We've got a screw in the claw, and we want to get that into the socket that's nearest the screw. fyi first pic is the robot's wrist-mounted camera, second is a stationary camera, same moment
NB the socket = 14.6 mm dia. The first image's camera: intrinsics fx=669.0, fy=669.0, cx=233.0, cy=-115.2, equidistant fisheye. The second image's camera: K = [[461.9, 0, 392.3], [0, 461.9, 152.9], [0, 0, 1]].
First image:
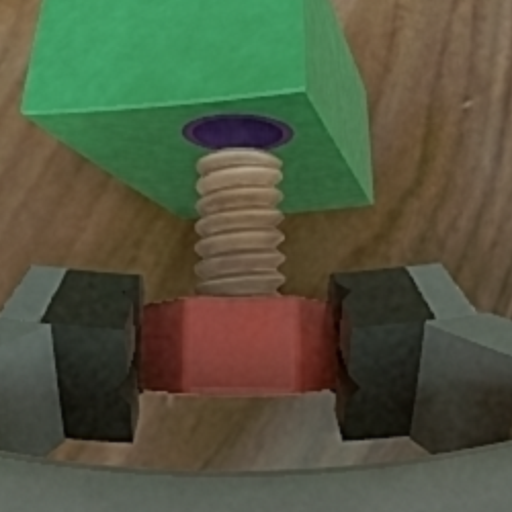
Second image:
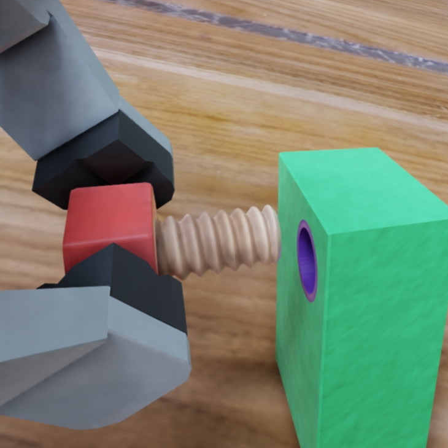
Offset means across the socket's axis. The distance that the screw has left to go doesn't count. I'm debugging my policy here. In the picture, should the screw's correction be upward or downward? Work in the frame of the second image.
Downward
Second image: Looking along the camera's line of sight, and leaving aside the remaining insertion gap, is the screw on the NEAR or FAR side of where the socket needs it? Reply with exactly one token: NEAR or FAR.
NEAR
